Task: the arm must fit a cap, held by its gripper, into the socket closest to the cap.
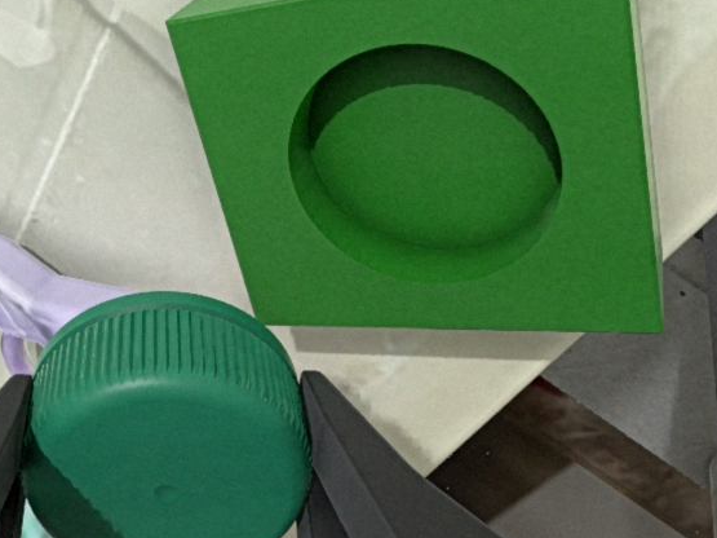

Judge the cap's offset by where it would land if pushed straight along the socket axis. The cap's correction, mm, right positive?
17 mm
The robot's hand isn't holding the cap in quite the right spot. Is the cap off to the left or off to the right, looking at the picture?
It's off to the left.
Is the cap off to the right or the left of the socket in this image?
The left
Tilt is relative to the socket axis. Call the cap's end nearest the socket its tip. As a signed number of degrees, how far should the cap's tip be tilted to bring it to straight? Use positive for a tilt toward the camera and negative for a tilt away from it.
+10.8°
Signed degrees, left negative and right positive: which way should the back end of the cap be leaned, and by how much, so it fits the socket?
-22.7°
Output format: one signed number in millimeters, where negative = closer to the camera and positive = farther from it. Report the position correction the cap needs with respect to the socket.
-35
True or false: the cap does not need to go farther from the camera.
True
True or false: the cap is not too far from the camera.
False
